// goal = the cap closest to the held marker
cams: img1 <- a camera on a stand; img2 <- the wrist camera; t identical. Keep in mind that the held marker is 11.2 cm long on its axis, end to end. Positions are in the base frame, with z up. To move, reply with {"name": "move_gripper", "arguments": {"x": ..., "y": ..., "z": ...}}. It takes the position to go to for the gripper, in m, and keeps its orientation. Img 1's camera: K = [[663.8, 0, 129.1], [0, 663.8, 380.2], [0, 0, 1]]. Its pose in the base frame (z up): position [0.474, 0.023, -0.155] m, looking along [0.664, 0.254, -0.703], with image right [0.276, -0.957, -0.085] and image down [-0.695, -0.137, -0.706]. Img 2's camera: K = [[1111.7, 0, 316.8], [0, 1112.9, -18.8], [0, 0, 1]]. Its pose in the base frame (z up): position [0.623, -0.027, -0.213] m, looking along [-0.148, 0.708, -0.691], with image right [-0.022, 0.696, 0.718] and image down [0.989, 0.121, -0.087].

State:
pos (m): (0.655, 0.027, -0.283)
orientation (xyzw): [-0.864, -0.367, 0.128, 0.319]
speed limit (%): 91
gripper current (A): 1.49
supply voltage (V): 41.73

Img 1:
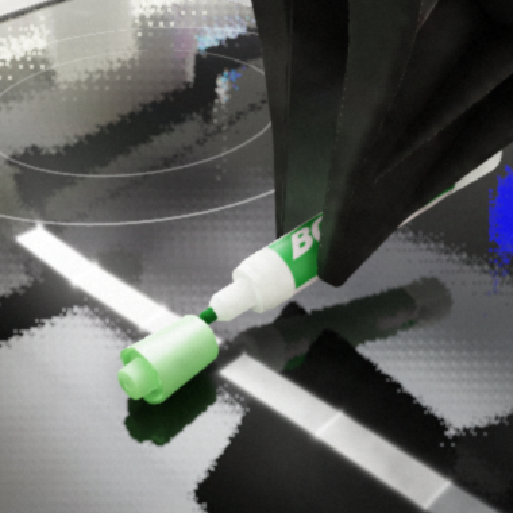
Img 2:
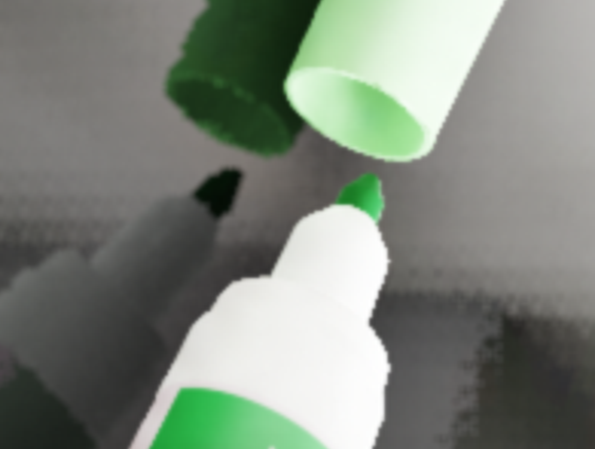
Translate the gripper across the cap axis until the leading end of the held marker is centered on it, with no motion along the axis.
{"name": "move_gripper", "arguments": {"x": 0.652, "y": 0.023, "z": -0.283}}
